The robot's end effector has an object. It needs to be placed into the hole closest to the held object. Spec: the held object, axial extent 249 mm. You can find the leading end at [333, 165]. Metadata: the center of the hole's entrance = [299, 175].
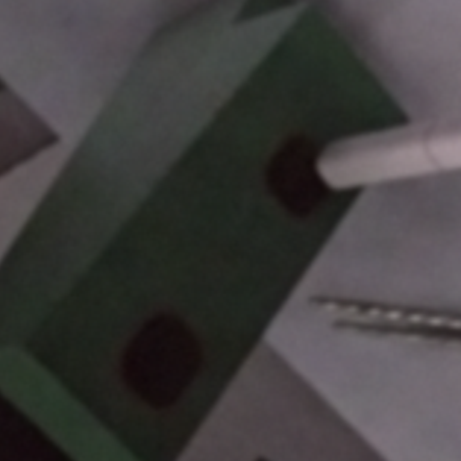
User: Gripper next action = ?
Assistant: Tilt the object's rear end 2° closer to the camera, pivoting on its leading end. Shift the object 4 mm closer to the camera. Then slide it straight in.
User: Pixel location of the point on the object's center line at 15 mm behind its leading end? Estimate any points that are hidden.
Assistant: [393, 153]
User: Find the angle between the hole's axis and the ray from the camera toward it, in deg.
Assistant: 36
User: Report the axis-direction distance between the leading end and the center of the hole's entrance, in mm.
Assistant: 4
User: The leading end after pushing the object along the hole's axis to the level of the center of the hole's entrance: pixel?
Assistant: [319, 168]
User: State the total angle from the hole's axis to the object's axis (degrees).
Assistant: 2
